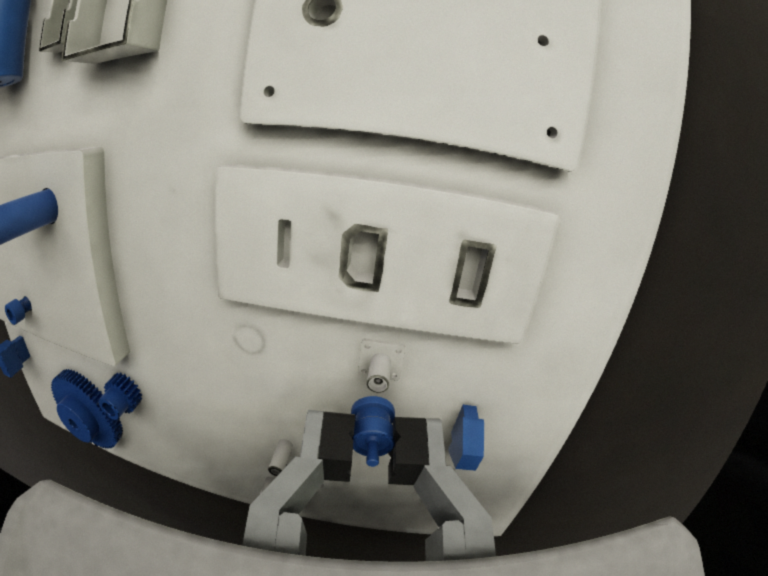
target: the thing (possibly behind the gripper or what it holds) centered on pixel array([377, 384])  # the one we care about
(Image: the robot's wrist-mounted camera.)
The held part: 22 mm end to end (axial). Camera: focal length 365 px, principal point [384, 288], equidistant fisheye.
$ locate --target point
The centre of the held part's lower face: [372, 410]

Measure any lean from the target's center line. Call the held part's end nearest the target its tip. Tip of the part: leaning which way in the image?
Left

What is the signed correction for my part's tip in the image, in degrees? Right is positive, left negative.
5°

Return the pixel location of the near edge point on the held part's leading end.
[375, 394]

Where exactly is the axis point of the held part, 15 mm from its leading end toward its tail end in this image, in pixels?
[372, 444]

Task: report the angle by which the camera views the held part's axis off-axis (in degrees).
46

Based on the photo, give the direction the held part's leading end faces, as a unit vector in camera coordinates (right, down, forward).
[-0.02, -0.46, 0.89]

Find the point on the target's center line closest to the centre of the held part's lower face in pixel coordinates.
[374, 410]

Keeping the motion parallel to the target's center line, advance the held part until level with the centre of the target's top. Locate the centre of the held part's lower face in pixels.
[376, 384]
